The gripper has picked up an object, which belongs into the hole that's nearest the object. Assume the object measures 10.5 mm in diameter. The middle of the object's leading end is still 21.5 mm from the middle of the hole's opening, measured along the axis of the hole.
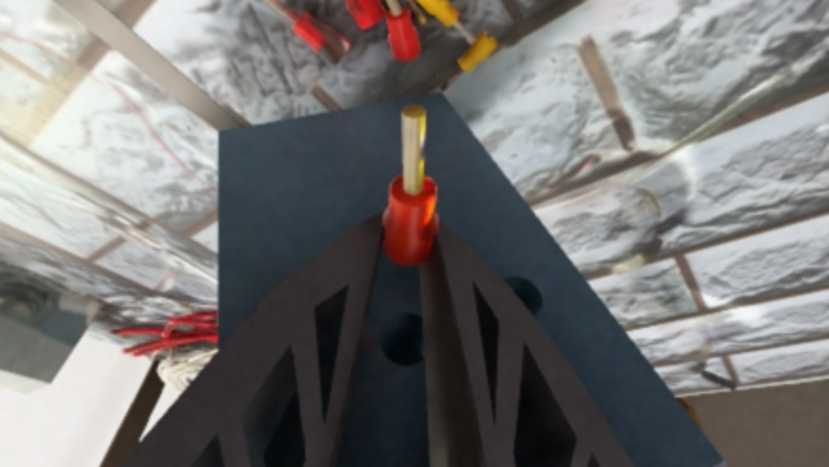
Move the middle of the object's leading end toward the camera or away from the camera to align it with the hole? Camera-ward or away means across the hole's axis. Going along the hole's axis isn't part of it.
toward
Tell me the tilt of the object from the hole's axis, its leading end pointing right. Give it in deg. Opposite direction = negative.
-1
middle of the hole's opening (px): (406,337)
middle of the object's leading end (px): (409,244)
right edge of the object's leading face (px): (435,245)
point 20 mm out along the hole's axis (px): (407,292)
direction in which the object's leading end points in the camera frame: [-0.05, 0.72, 0.69]
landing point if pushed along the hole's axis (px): (407,296)
